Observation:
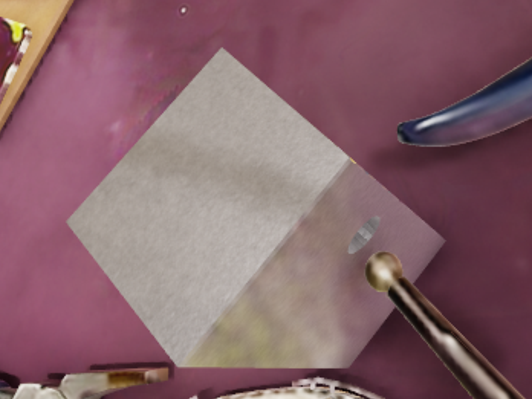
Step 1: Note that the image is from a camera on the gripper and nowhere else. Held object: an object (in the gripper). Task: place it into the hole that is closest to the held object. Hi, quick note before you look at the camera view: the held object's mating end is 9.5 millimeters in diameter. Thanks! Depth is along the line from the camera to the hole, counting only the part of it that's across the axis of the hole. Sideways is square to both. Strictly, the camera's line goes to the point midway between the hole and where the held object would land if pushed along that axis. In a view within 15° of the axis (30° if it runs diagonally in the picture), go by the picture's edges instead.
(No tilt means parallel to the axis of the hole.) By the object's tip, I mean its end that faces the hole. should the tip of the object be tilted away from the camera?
no

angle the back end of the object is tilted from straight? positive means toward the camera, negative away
+12°

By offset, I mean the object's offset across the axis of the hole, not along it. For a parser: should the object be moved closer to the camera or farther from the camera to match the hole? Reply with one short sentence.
It should be moved closer to the camera.
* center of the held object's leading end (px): [371, 258]
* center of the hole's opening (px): [364, 234]
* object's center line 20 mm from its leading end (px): [425, 315]
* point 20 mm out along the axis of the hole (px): [426, 292]
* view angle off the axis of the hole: 72°
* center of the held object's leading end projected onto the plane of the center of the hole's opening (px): [365, 252]
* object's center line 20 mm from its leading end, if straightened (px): [431, 315]
